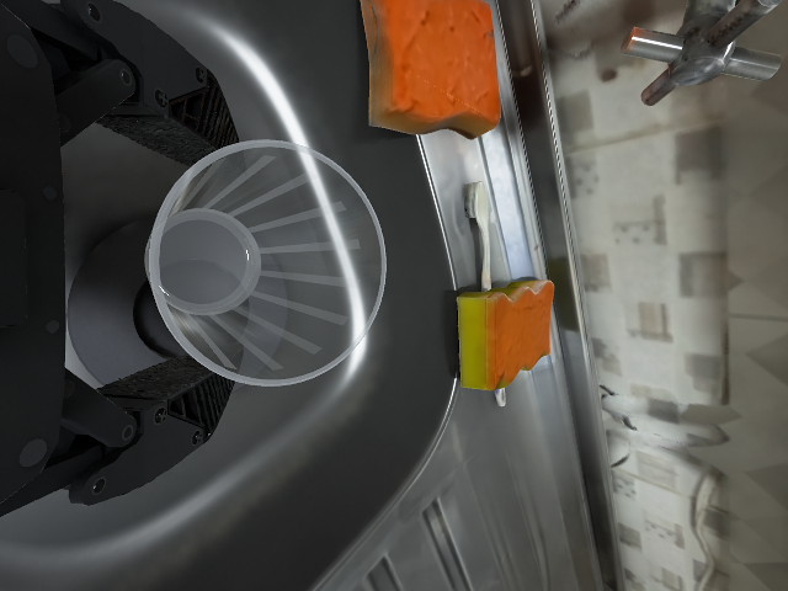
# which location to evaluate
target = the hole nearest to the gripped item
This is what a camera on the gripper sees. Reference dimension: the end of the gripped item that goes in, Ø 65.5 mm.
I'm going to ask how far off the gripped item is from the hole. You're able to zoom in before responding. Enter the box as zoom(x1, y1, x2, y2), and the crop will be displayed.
zoom(70, 120, 380, 430)
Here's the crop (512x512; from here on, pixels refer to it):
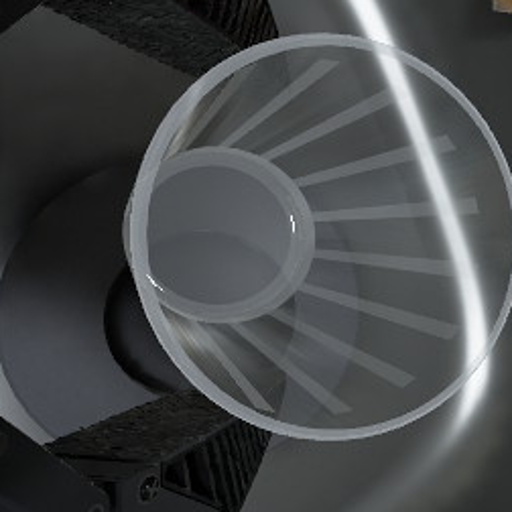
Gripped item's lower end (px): (219, 235)
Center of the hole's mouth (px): (208, 316)
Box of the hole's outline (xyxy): [103, 230, 295, 401]
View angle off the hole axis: 13 deg
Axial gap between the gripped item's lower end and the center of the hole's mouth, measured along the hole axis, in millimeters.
Can't tell exactly when looking along the axis: roughly 0 to 8 mm. A look from the side would settle it.
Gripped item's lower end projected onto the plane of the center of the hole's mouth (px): (219, 235)
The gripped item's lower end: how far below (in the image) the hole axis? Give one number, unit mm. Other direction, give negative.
-31.1
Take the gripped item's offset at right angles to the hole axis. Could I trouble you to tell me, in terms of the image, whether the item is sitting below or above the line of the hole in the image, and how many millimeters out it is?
Above, 31.1 mm
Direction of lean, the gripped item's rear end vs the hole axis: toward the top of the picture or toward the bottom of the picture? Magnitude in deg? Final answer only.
Down, 1 deg
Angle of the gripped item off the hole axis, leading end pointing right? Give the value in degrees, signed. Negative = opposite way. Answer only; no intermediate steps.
0
